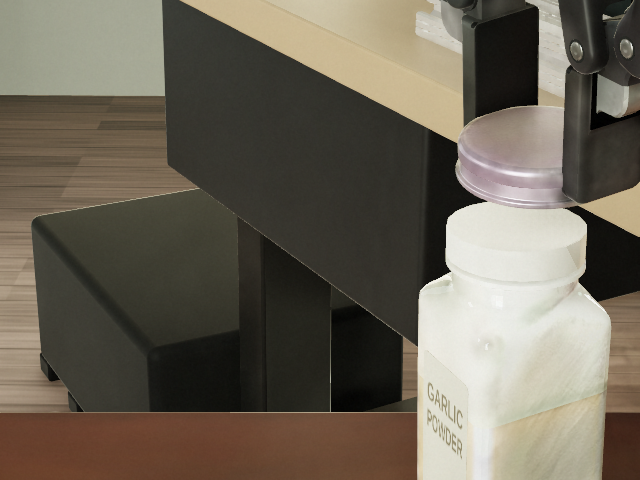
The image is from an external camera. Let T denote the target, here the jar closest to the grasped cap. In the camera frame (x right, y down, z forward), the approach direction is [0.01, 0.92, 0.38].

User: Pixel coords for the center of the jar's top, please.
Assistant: [516, 224]
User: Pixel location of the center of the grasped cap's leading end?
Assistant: [537, 172]
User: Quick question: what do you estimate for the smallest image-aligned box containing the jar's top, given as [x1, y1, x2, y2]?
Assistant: [446, 200, 587, 251]
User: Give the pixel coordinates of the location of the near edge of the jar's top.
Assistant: [515, 251]
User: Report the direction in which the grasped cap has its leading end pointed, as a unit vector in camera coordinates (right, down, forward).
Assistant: [0.06, 0.88, 0.47]
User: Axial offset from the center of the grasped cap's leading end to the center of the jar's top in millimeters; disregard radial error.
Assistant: 17 mm
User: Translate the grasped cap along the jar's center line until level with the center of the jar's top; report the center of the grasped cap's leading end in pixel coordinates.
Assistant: [535, 229]
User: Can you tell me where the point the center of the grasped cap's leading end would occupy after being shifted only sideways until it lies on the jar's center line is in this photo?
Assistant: [518, 168]
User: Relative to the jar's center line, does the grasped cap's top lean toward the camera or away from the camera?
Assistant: Toward
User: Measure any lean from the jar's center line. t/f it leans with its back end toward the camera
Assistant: true
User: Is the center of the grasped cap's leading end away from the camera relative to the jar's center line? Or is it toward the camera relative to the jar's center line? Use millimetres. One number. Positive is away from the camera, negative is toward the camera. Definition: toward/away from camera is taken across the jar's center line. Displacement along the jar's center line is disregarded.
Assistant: -3
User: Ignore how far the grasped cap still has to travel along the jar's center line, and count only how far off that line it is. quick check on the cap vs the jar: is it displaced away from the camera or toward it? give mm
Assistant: toward the camera, 3 mm
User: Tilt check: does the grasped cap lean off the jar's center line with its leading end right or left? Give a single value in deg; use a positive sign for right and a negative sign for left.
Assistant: 2
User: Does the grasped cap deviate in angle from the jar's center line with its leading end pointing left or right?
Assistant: Right
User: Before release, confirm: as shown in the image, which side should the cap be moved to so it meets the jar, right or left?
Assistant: Left
